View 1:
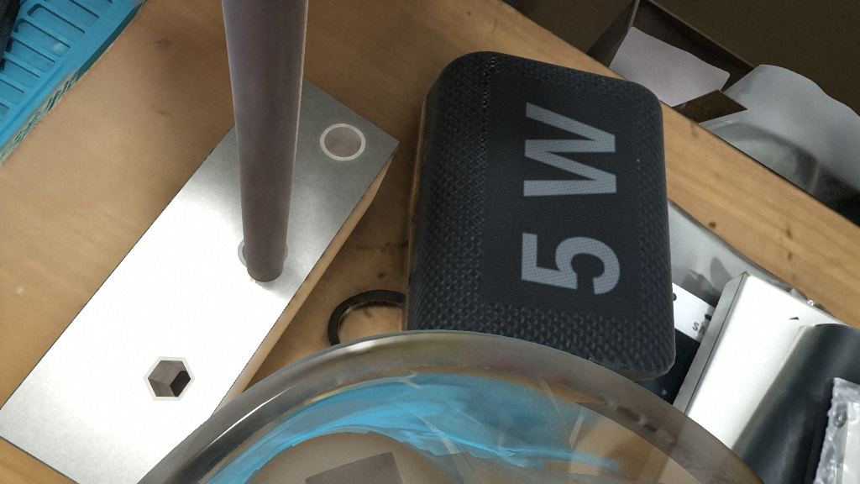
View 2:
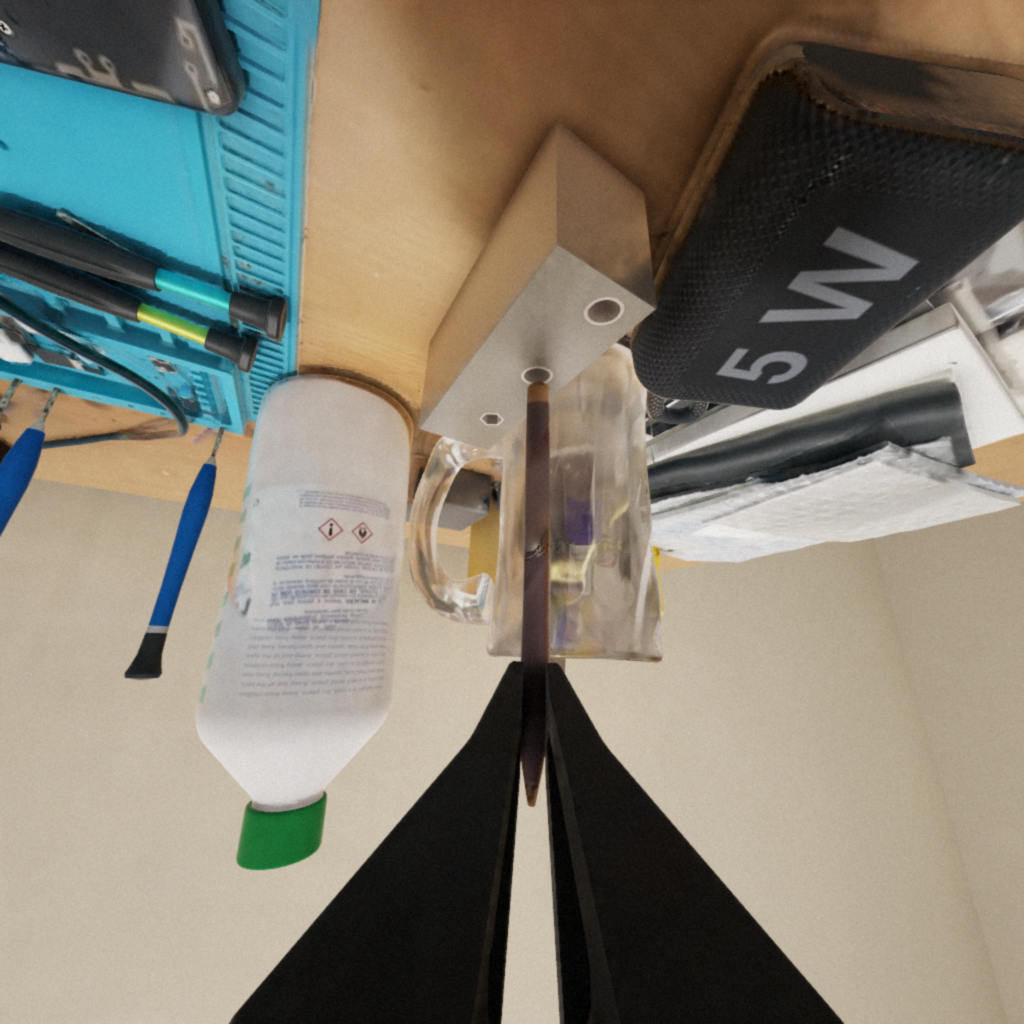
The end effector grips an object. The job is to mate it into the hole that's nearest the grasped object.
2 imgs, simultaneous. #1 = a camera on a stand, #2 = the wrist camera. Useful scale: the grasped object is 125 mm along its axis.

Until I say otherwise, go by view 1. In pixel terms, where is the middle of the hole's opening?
(263, 250)

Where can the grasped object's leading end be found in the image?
(265, 268)

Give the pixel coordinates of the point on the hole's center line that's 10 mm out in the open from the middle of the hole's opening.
(262, 239)

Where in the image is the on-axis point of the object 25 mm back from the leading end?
(265, 231)

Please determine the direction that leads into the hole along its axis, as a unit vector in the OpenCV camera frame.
[-0.24, 0.26, 0.94]

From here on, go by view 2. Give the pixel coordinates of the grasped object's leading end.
(538, 386)

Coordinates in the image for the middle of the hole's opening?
(537, 375)

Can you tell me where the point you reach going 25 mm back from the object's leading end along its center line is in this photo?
(537, 446)

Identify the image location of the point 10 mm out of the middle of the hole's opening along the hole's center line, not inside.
(536, 400)

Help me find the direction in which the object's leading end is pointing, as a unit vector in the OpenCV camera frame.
[0.04, -0.92, 0.39]

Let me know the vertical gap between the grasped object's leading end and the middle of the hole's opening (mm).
1 mm

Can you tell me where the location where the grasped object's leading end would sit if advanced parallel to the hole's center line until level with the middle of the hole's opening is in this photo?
(538, 383)

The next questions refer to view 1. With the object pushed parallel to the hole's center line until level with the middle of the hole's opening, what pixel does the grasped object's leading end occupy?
(265, 269)

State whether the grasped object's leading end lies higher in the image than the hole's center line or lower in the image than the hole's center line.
lower

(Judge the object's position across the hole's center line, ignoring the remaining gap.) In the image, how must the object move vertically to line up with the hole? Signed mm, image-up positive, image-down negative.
+4 mm

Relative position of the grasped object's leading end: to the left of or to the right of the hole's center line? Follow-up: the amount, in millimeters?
right, 1 mm

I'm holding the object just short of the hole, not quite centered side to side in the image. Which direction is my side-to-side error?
Rightward.

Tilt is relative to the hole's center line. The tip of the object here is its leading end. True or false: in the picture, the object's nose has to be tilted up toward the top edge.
True
